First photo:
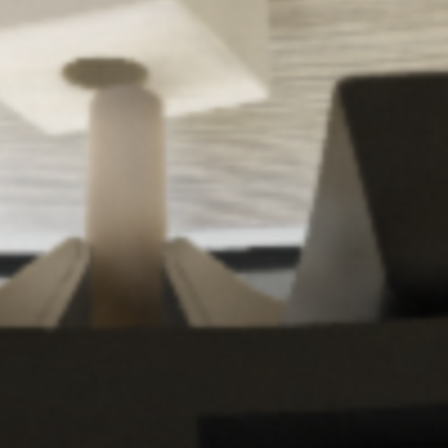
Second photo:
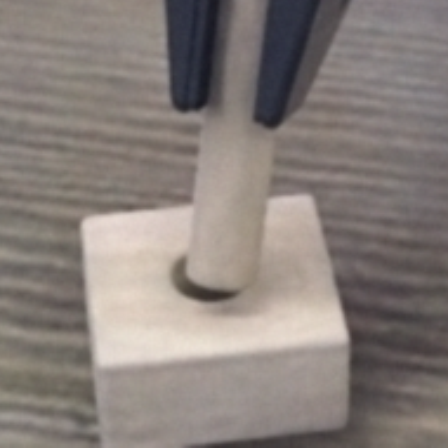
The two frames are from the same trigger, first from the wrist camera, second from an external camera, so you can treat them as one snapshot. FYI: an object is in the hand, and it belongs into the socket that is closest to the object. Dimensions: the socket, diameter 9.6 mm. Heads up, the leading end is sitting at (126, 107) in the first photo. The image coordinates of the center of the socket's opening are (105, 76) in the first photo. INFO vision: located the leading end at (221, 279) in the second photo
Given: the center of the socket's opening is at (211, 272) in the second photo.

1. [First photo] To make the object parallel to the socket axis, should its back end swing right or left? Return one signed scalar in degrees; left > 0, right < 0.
0.0
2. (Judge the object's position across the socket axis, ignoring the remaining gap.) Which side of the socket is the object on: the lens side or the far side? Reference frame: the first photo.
the far side
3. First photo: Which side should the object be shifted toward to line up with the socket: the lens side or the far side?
the lens side
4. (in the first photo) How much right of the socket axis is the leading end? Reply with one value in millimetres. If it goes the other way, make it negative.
+2.5
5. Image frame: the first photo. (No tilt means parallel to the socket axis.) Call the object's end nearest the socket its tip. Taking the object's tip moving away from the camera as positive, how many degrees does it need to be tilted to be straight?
-20.9°
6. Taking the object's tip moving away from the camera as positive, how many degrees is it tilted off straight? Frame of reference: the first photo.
20.9°
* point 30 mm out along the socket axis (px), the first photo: (100, 325)
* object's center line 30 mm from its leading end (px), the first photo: (124, 312)
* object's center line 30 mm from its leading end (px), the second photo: (248, 42)
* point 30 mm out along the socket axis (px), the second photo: (207, 76)
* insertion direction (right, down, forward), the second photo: [-0.05, 0.81, 0.58]
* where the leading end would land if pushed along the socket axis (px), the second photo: (221, 294)
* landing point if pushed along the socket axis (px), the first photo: (126, 88)
